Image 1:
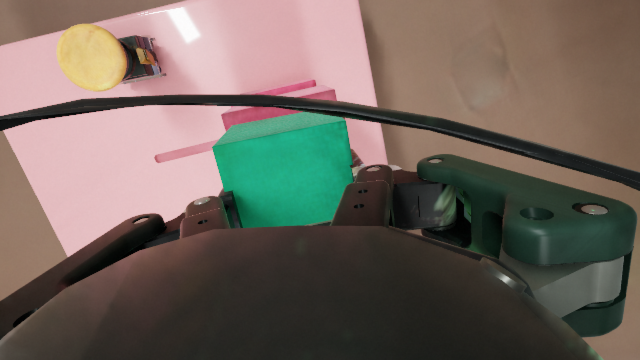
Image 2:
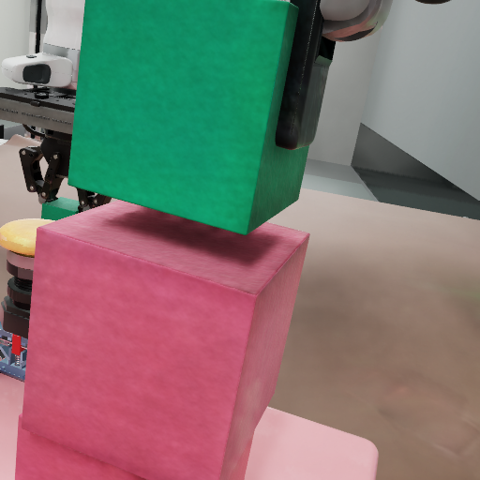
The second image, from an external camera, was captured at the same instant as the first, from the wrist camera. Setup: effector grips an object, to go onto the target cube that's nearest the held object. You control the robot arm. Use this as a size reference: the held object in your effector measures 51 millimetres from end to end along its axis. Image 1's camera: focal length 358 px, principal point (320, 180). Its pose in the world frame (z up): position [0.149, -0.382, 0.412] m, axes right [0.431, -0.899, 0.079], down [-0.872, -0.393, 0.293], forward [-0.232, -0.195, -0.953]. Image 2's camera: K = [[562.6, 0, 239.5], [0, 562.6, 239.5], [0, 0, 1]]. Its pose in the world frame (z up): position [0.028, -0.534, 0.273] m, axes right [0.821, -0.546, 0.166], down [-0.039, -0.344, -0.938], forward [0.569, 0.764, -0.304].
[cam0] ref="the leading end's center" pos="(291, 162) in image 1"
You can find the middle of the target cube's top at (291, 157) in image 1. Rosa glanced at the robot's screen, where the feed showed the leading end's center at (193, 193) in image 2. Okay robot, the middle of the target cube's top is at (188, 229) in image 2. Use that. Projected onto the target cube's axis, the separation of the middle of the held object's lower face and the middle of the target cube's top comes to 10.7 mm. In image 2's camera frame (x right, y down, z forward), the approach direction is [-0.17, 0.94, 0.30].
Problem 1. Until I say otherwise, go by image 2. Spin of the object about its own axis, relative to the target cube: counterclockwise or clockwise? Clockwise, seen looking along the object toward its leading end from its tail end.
clockwise

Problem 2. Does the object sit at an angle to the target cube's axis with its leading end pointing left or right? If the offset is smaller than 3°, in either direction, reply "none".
none

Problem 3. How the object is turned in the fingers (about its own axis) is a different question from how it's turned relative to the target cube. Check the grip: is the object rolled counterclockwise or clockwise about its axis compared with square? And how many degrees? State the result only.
clockwise, 1°
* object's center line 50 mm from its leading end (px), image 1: (293, 196)
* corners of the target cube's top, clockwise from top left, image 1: (219, 114), (335, 88), (356, 197), (251, 221)
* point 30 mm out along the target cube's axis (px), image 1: (291, 173)
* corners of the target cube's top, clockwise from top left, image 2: (30, 227), (145, 189), (311, 231), (257, 292)
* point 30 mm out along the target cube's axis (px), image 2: (204, 124)
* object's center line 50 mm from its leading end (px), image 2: (223, 4)
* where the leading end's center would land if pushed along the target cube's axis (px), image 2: (188, 229)
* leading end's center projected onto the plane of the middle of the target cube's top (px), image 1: (291, 158)

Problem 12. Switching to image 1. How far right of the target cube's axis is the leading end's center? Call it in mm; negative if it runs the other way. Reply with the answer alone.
0
